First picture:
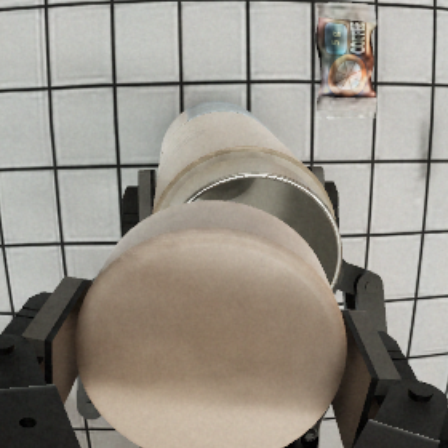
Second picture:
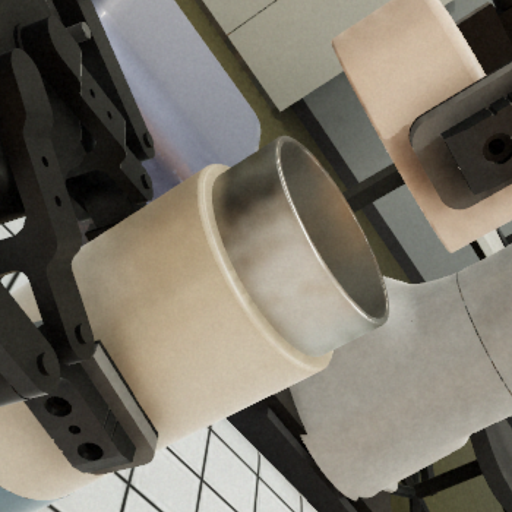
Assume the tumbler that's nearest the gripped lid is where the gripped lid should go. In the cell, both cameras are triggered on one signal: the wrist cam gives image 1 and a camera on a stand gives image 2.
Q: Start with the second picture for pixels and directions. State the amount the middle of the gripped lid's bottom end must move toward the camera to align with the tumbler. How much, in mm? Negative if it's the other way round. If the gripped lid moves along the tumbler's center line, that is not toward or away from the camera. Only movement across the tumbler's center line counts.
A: +9.7
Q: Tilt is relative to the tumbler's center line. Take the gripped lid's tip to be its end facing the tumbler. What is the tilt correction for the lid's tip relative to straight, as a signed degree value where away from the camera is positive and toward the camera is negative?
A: +5°
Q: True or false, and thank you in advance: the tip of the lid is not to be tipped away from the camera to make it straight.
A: False
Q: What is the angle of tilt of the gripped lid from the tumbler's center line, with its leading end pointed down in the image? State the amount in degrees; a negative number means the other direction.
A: +1
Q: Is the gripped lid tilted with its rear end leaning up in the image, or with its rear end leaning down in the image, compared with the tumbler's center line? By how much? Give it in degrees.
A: up, 1°
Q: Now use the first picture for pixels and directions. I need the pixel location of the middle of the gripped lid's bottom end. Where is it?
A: (212, 314)
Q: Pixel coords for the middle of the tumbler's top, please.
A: (252, 263)
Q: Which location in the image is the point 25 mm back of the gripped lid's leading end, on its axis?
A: (209, 361)
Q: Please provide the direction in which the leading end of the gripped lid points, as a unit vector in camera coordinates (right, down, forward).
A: [0.03, -0.25, 0.97]
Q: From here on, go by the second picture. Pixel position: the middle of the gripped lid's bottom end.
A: (392, 149)
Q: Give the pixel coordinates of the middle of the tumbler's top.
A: (337, 228)
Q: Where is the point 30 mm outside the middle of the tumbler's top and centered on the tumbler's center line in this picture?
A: (438, 171)
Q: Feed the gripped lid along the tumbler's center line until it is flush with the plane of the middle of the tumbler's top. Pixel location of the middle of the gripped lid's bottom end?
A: (324, 188)
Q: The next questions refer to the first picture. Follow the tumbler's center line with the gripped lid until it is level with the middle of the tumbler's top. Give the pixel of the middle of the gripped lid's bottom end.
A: (208, 282)
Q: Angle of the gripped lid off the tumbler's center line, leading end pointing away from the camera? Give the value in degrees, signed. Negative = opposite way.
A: +3
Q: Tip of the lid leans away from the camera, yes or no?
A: Yes
